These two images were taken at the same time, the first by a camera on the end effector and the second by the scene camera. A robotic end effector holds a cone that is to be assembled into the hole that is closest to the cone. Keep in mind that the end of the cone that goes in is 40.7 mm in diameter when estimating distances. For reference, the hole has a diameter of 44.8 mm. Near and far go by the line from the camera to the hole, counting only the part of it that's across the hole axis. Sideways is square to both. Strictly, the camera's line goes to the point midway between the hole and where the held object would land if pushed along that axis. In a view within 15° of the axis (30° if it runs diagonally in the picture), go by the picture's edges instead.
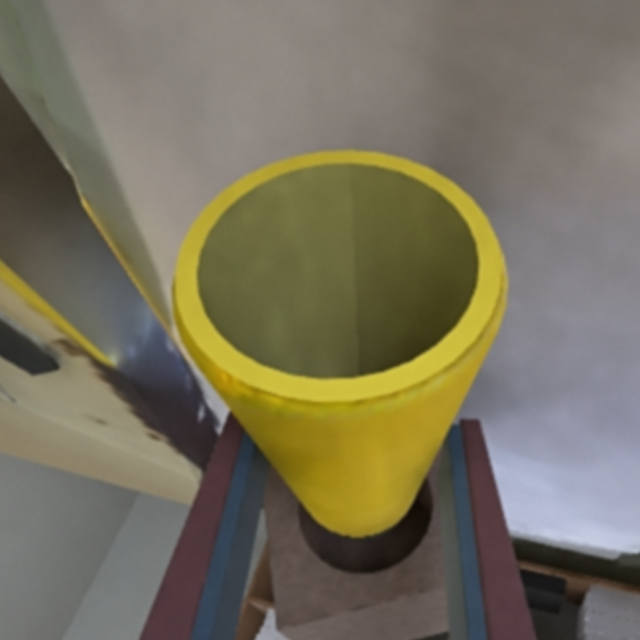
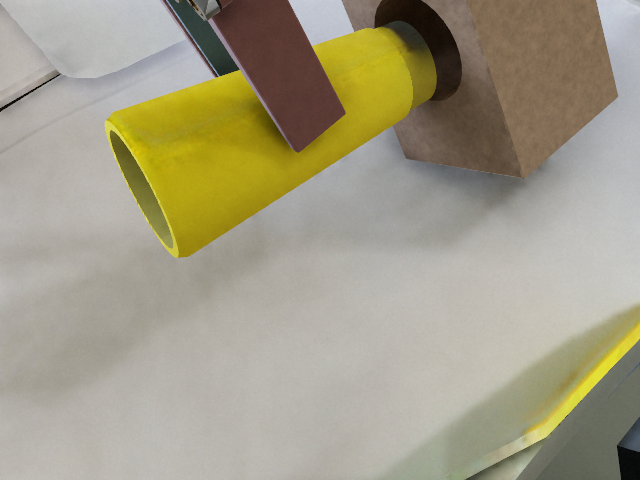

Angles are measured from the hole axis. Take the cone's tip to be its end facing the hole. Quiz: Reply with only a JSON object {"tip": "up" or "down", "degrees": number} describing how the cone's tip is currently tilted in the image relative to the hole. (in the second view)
{"tip": "down", "degrees": 9}
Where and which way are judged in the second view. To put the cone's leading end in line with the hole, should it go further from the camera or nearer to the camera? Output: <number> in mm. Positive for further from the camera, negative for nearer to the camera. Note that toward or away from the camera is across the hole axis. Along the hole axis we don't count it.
-0.7
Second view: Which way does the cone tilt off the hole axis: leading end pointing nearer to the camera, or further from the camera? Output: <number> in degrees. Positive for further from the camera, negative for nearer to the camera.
-3
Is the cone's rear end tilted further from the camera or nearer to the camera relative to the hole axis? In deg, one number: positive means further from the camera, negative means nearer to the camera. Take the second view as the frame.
3
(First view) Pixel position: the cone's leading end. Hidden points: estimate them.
x=359, y=490
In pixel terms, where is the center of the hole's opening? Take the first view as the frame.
x=364, y=503
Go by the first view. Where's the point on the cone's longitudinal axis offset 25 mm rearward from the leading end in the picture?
x=356, y=462
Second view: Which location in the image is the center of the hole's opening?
x=416, y=49
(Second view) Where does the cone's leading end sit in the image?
x=409, y=61
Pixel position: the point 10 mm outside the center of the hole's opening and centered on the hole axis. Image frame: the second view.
x=398, y=62
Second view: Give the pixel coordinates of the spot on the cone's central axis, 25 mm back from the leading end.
x=355, y=87
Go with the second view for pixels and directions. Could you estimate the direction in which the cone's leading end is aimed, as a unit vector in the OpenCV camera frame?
[0.83, -0.46, 0.32]
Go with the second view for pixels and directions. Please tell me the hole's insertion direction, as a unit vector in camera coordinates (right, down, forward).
[0.73, -0.58, 0.36]
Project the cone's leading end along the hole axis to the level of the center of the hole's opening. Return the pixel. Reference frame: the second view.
x=418, y=55
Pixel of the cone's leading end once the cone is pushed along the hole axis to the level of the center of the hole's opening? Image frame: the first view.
x=362, y=496
